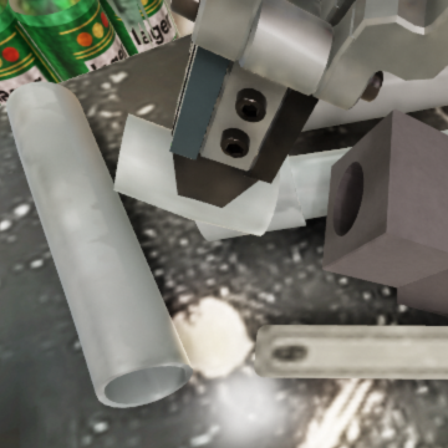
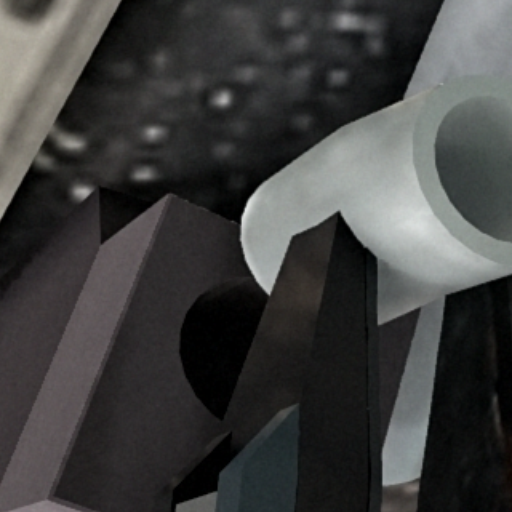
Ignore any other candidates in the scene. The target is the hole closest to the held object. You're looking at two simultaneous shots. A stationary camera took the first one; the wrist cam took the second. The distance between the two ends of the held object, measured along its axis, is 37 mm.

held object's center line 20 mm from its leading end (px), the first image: (194,175)
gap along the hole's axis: 0.0218 m
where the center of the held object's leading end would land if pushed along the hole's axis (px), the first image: (335,221)
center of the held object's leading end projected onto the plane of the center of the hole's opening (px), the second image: (254,288)
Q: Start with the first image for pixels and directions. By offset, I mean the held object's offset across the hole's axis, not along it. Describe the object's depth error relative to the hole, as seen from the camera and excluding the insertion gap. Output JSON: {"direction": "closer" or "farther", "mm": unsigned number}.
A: {"direction": "farther", "mm": 4.2}
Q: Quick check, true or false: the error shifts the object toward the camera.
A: False
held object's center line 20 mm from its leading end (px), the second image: (415,209)
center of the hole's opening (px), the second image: (270,358)
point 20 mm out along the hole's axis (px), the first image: (284,177)
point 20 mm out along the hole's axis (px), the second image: (341,328)
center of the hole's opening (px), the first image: (347,198)
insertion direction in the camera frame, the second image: [-0.52, 0.35, 0.78]
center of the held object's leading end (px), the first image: (267,200)
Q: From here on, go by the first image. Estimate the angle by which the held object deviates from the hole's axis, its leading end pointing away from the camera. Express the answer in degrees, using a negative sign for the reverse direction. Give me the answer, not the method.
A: 1.1
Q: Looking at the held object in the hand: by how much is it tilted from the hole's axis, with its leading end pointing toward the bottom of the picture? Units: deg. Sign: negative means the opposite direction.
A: 1.1
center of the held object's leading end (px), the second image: (329,248)
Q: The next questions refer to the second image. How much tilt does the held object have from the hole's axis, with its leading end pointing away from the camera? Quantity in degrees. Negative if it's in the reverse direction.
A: 0.7
